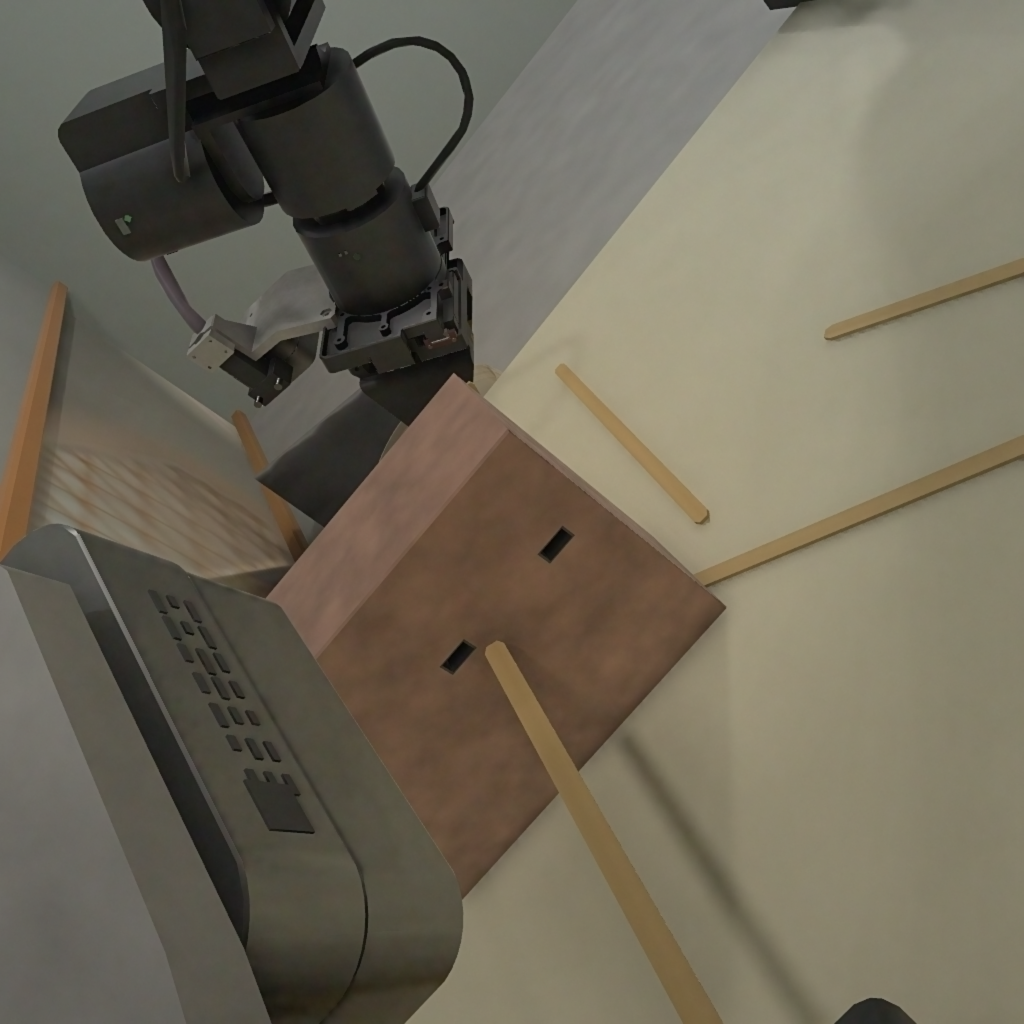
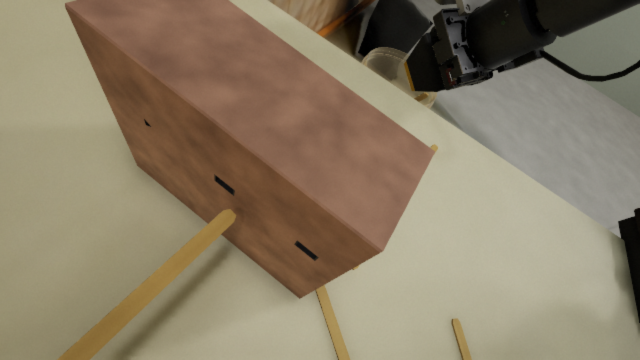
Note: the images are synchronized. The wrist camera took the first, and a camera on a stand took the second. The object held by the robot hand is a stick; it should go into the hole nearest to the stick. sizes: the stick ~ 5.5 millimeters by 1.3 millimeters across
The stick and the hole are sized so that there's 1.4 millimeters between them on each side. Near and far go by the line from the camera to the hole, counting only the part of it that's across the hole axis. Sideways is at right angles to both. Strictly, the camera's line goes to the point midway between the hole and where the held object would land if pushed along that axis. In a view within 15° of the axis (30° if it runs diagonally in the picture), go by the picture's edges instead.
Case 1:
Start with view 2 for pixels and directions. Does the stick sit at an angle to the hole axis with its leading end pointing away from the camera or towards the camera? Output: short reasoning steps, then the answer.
If it were straight, the stick would be seen about 72° from end-on
It's seen about 74° from end-on
Its back end leans 74 - 72 = 2° away from the camera, so its leading end points towards the camera
Answer: towards
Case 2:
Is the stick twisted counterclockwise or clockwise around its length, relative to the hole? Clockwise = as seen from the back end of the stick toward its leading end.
clockwise
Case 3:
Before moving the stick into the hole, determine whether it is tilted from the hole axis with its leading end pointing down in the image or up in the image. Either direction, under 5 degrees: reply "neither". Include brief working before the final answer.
Leading end at (232, 212)
50 mm back along its center line: (90, 343)
If it were straight, that would be at (92, 347)
The difference has a component of 3.5 px up in the image
At about 3.96 px/mm, that's 3.5 / 3.96 = 0.9 mm
Its back end leans asin(0.9 / 50) = 1° that way, so its leading end points down in the image
Answer: neither
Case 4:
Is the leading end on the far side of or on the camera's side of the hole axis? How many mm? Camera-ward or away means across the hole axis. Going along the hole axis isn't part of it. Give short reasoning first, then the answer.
View 2: leading end at (232, 212), hole at (224, 185)
View 1: leading end at (492, 645), hole at (458, 657)
Let g be the gap along the axis, d the offset away from view 2's camera, and s the offset downward in view 2
s ≈ 9.1 mm
In view 2 it looks 4.4 mm out along the axis: 0.94 g + 0.35 d - 0.02 s = 4.4
In view 1 it looks 1.5 mm out along the axis: 0.59 g + 0.8 d - 0.11 s = 1.5
Solving: g = 5.1 mm, d = -0.6 mm
Answer: camera's side, 0.6 mm
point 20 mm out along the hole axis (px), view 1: (481, 701)
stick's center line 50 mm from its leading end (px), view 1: (566, 778)
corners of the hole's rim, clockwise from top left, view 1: (463, 641), (474, 648), (453, 672), (442, 665)
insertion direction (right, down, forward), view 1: [-0.32, -0.40, 0.86]
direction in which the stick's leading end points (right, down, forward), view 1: [-0.32, -0.44, 0.84]
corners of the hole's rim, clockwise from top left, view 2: (215, 175), (233, 189), (232, 194), (215, 181)
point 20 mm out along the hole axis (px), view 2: (179, 224)
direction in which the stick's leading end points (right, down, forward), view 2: [0.56, -0.62, 0.55]
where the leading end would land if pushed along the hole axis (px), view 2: (242, 202)
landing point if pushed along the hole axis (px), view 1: (486, 635)
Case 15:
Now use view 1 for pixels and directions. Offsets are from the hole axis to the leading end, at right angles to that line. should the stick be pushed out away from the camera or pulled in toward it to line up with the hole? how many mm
pushed out away from the camera, 1.7 mm
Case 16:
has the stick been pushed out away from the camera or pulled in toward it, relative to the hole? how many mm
pulled in toward the camera, 1.7 mm
